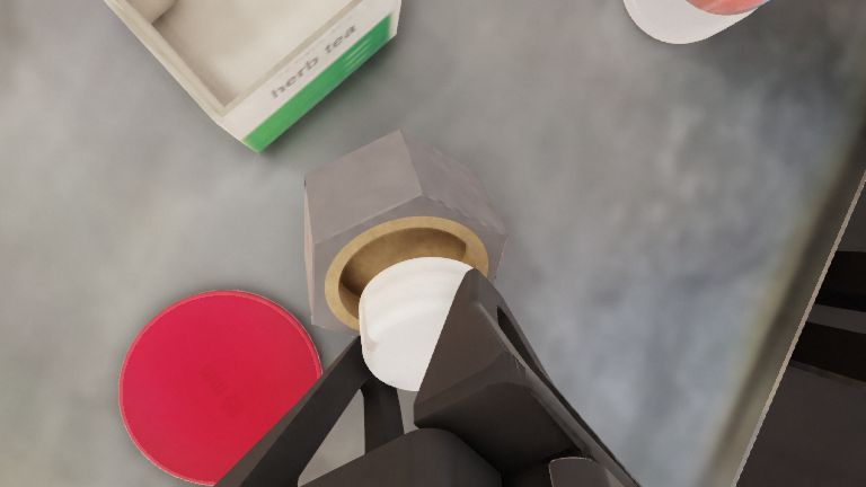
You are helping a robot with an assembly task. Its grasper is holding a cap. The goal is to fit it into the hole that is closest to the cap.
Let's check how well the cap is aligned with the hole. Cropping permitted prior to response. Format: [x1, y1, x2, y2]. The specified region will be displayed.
[220, 160, 540, 480]
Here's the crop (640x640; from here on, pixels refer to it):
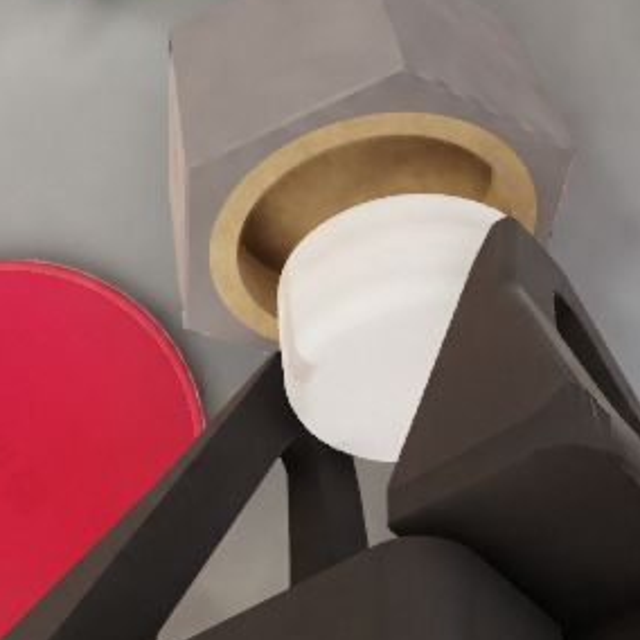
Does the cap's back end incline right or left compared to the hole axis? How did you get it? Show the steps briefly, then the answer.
Leading end at [412, 286]
20 mm back along its center line: [423, 387]
If it were straight, that would be at [441, 385]
The difference has a component of 18.2 px left
At about 6.89 px/mm, that's 18.2 / 6.89 = 2.6 mm
Its back end leans asin(2.6 / 20) = 7° that way, so its leading end points right
=> Left
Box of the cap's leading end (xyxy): [278, 188, 542, 370]
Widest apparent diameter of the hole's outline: 280 px
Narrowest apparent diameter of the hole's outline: 193 px
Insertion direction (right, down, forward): [-0.23, -0.65, 0.72]
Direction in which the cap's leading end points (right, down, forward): [-0.09, -0.66, 0.74]
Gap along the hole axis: 10.8 mm
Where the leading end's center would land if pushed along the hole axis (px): [397, 238]
